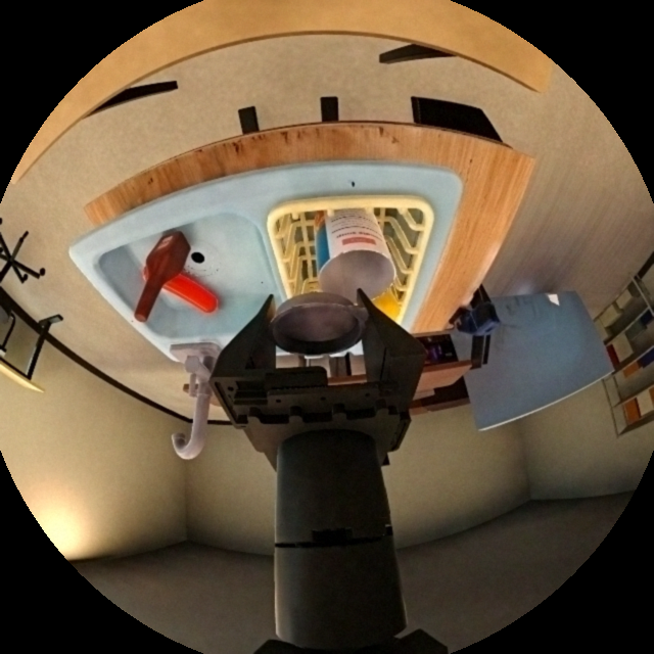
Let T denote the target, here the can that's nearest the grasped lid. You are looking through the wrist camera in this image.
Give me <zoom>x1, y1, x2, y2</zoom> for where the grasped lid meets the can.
<zoom>160, 120, 420, 380</zoom>
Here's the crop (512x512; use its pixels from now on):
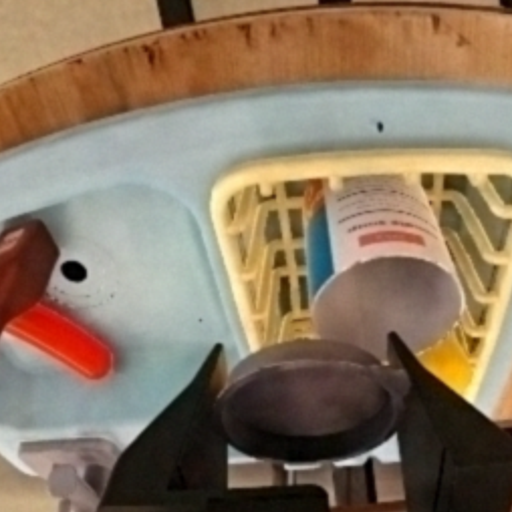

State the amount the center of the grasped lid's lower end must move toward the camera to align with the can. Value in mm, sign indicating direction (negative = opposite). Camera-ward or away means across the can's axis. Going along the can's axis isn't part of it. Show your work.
Leading end at [308, 393], can at [388, 314]
Gap along the axis ≈ 33.3 mm
Pushed straight in, it lands at [304, 325]
Its miss has a component of 1.2 px away from the camera
Scale that way ≈ 1.72 px/mm
Offset = 1.2 / 1.72 = 0.7 mm
Final answer: 0.7

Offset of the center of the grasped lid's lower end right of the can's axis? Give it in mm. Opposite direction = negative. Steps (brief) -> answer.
Leading end at [308, 393], can at [388, 314]
Gap along the axis ≈ 33.3 mm
Pushed straight in, it lands at [304, 325]
Its miss has a component of 84.5 px left
Scale that way ≈ 2.53 px/mm
Offset = 84.5 / 2.53 = 33.4 mm
Final answer: -33.4

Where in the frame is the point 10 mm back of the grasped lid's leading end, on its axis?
[309, 417]

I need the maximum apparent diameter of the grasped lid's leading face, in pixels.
166 px

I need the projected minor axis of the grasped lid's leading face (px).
96 px

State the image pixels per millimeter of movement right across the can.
2.5

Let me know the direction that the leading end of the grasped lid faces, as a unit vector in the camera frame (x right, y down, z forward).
[-0.06, -0.83, 0.55]

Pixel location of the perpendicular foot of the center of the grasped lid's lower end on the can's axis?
[401, 381]
